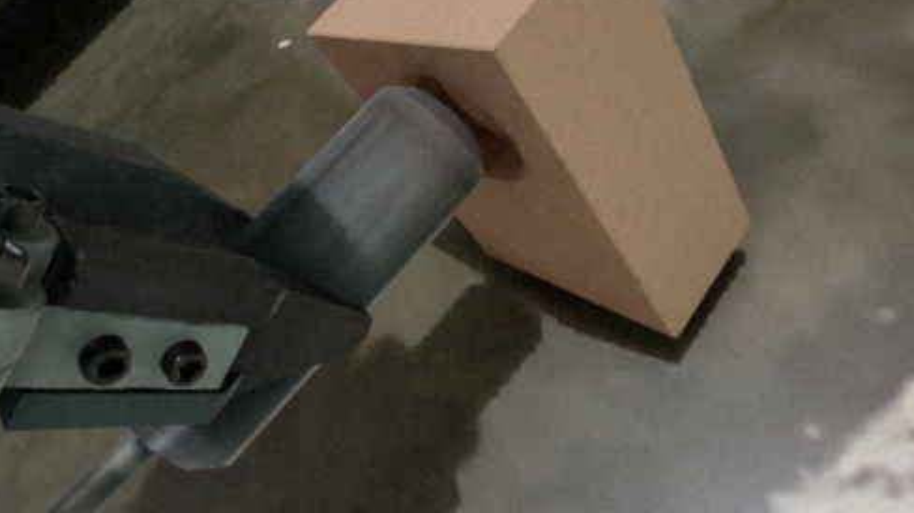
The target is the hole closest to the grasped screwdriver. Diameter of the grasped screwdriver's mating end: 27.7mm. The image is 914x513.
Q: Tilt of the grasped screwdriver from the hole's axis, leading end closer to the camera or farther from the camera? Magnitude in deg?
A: Closer, 5 deg
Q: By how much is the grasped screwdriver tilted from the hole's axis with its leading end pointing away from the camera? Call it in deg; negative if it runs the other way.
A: -5
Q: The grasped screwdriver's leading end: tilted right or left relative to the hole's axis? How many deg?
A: Right, 4 deg
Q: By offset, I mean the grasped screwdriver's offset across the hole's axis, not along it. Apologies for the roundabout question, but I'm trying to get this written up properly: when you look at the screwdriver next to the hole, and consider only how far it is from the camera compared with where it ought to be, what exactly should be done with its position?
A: Move it farther from the camera
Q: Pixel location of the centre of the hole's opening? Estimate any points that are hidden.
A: (460, 130)
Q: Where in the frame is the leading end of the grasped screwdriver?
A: (444, 122)
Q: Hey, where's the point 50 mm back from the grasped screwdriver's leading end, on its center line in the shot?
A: (264, 311)
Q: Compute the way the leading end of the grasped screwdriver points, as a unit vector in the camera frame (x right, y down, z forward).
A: [0.68, -0.71, 0.17]
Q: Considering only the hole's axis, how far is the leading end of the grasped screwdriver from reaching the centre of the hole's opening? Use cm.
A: 0.22 cm
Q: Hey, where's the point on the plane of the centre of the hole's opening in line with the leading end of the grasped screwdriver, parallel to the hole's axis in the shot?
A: (451, 114)
